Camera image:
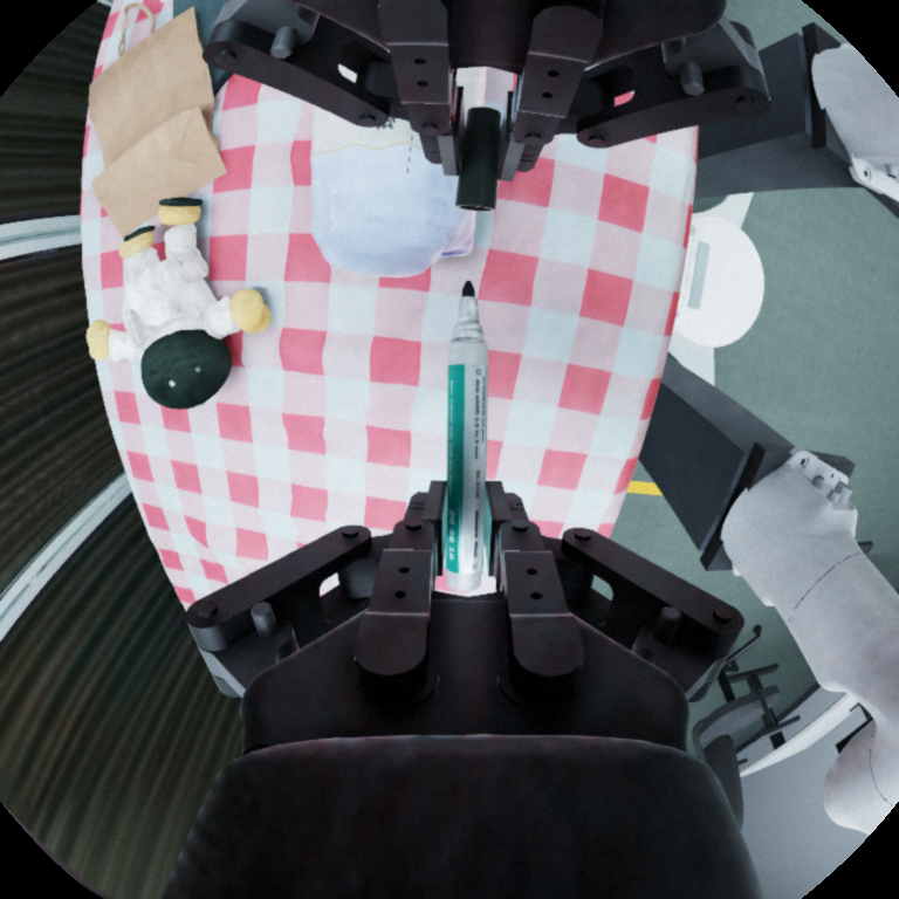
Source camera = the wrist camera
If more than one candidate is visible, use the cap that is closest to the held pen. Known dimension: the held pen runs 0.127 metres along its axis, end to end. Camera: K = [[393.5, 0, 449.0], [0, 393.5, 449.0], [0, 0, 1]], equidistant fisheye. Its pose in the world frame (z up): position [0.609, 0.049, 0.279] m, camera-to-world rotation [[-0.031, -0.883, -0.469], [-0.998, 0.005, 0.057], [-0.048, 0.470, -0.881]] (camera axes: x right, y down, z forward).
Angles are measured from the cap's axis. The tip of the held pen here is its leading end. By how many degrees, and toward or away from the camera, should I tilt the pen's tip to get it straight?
22 degrees, toward the camera.
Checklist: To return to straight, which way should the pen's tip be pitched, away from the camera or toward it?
The tip should be pitched 22° toward the camera.
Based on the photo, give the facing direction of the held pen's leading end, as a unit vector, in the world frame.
[0.93, -0.02, -0.38]
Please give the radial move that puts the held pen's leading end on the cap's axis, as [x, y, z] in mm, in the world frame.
[0.0, -0.1, -1.8]
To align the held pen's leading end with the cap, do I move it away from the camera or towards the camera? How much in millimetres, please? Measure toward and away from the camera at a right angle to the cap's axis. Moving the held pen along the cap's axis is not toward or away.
Can't tell exactly from this view: probably between 6.0 mm towards and 12.0 mm away. I'd look again from closer, or from another side.
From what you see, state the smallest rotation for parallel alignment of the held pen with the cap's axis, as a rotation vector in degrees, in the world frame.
[-2, -22, -5]
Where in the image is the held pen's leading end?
(468, 281)
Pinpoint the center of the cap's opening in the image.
(475, 208)
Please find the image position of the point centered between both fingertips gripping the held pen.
(465, 510)
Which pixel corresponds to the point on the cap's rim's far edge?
(475, 210)
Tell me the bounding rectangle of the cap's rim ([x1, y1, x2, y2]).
[459, 206, 491, 210]
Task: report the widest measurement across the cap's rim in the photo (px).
32 px
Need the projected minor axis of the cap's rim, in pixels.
4 px
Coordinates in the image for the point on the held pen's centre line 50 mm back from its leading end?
(467, 403)
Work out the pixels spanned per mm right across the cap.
2.5
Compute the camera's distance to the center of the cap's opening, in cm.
16.7 cm
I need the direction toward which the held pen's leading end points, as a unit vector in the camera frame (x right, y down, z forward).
[0.01, -0.99, -0.10]
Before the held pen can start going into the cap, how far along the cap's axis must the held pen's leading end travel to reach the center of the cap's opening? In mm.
30.7 mm
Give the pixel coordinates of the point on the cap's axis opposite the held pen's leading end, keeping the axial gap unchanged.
(468, 280)
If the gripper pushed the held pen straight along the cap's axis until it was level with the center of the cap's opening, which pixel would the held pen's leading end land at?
(475, 207)
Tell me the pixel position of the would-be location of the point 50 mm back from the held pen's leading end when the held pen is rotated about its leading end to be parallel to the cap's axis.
(457, 394)
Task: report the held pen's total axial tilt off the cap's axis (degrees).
23 degrees
